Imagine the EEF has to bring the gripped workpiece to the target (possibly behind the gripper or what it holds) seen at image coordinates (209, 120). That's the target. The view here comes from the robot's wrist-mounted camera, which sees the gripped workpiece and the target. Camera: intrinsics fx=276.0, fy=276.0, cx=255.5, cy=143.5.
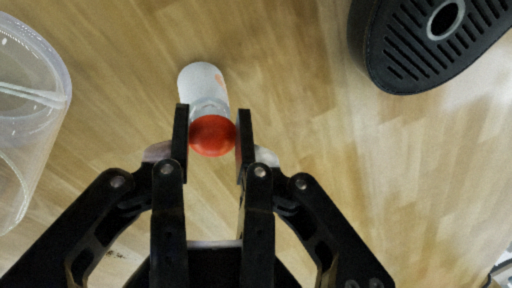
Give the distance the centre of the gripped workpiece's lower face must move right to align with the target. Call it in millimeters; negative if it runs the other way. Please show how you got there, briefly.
Leading end at [212, 134], target at [209, 120]
Gap along the axis ≈ 11.9 mm
Pushed straight on, it lands at [210, 122]
Its miss has a component of 0.4 px right
Scale that way ≈ 1.63 px/mm
Offset = 0.4 / 1.63 = 0.2 mm
So: -0.2

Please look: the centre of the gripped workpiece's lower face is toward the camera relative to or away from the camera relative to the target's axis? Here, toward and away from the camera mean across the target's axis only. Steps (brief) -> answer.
Leading end at [212, 134], target at [209, 120]
Gap along the axis ≈ 11.9 mm
Pushed straight on, it lands at [210, 122]
Its miss has a component of 2.3 px away from the camera
Scale that way ≈ 1.31 px/mm
Offset = 2.3 / 1.31 = 1.8 mm
So: Away

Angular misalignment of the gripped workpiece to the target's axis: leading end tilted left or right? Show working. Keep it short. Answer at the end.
Leading end at [212, 134]
10 mm back along its center line: [212, 145]
If it were straight, that would be at [214, 144]
The difference has a component of 2.2 px left
At about 1.79 px/mm, that's 2.2 / 1.79 = 1.2 mm
Its back end leans asin(1.2 / 10) = 7° that way, so its leading end points right
So: Right
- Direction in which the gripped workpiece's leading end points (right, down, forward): [-0.13, -0.66, 0.74]
